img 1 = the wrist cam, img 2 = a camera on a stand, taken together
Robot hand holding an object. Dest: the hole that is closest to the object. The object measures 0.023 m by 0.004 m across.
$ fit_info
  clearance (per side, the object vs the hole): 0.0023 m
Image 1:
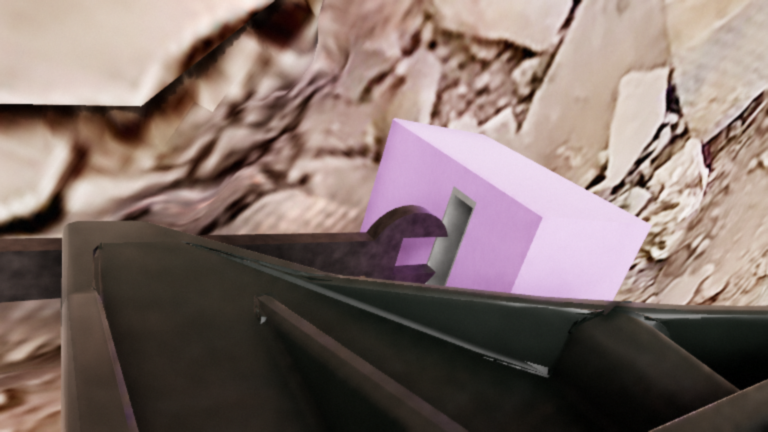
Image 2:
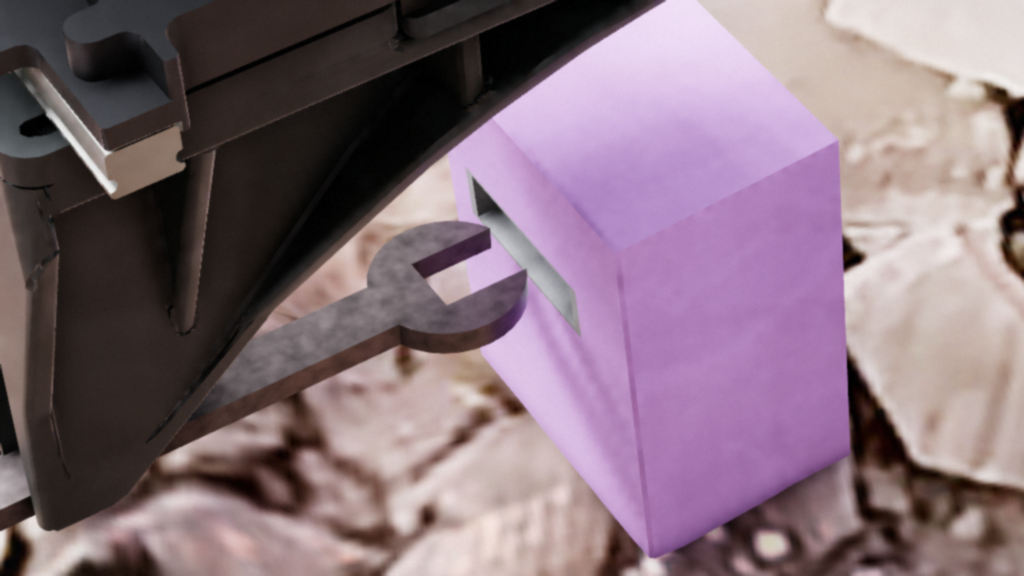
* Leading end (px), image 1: (437, 250)
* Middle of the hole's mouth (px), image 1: (444, 250)
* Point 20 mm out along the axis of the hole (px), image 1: (375, 248)
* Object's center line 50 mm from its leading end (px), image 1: (237, 259)
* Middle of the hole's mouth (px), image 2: (522, 251)
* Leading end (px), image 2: (508, 257)
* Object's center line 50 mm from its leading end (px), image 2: (202, 399)
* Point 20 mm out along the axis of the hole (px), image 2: (402, 311)
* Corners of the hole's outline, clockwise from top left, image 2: (471, 175), (569, 287), (574, 328), (478, 216)
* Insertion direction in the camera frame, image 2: [0.86, -0.43, 0.28]
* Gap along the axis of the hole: 2 mm
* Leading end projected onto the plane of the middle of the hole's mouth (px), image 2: (522, 250)
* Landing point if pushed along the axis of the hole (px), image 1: (444, 250)

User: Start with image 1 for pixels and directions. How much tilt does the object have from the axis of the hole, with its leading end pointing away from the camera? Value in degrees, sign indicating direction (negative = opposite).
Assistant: 3

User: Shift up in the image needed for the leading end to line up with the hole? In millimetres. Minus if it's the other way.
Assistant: 0

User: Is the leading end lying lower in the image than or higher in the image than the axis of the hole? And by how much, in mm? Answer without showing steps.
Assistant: 0 mm

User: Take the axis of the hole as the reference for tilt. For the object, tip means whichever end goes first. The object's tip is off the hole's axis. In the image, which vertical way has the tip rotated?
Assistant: Up

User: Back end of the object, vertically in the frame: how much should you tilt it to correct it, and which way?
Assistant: 3°, up

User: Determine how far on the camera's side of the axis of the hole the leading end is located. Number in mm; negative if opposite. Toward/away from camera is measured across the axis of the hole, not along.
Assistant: 0
